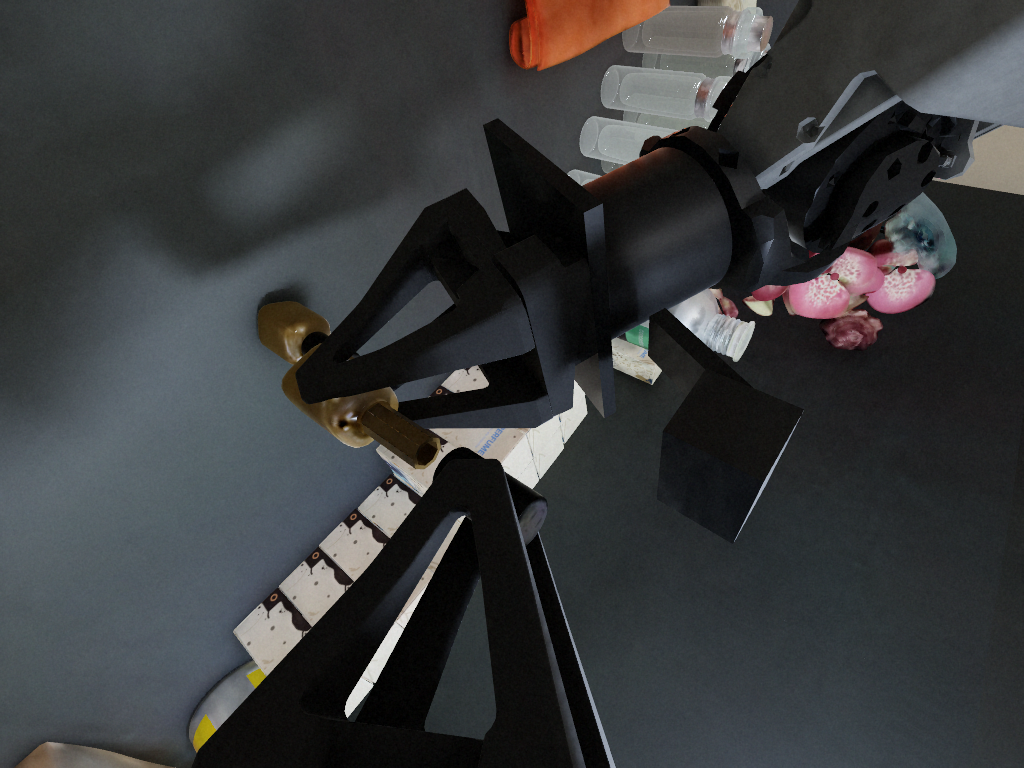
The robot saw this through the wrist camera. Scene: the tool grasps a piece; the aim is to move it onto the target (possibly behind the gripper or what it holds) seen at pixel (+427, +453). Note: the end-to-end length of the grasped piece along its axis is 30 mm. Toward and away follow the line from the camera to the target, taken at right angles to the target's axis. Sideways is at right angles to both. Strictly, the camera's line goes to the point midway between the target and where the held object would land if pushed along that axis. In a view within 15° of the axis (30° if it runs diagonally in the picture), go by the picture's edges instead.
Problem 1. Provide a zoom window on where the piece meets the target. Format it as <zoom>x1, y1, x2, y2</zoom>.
<zoom>340, 380, 550, 590</zoom>
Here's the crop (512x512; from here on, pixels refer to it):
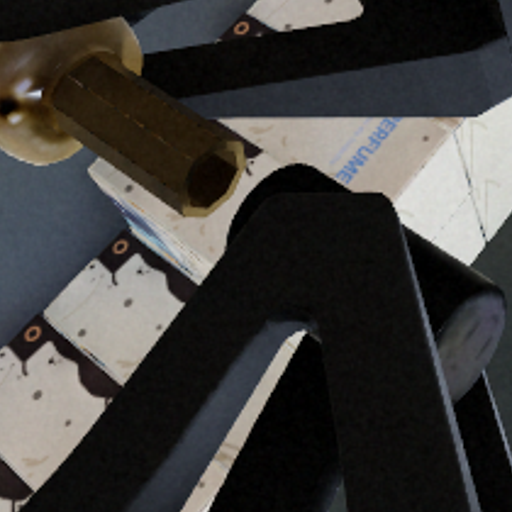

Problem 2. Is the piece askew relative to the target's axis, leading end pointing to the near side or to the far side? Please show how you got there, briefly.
If it were straight, the piece would be seen about 60° from end-on
It's seen about 56° from end-on
Its rear end leans 60 - 56 = 4° to the near side, so its leading end points to the far side
Final answer: Far side

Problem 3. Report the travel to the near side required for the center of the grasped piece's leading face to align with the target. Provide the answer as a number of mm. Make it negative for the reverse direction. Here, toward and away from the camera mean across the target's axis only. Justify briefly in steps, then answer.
Leading end at (272, 220), target at (213, 179)
Gap along the axis ≈ 14.6 mm
Pushed straight on, it lands at (188, 162)
Its miss has a component of 30.2 px to the near side
Scale that way ≈ 4.48 px/mm
Offset = 30.2 / 4.48 = 6.7 mm
Final answer: -6.7

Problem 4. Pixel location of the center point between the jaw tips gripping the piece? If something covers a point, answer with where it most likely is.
(364, 238)

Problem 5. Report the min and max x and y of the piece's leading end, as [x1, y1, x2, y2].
[220, 159, 319, 279]

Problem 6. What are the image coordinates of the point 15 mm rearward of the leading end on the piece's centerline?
(364, 284)

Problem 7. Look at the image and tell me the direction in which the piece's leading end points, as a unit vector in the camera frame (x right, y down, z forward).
[-0.75, -0.38, 0.54]

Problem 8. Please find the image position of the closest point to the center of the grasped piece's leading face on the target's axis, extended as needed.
(294, 235)
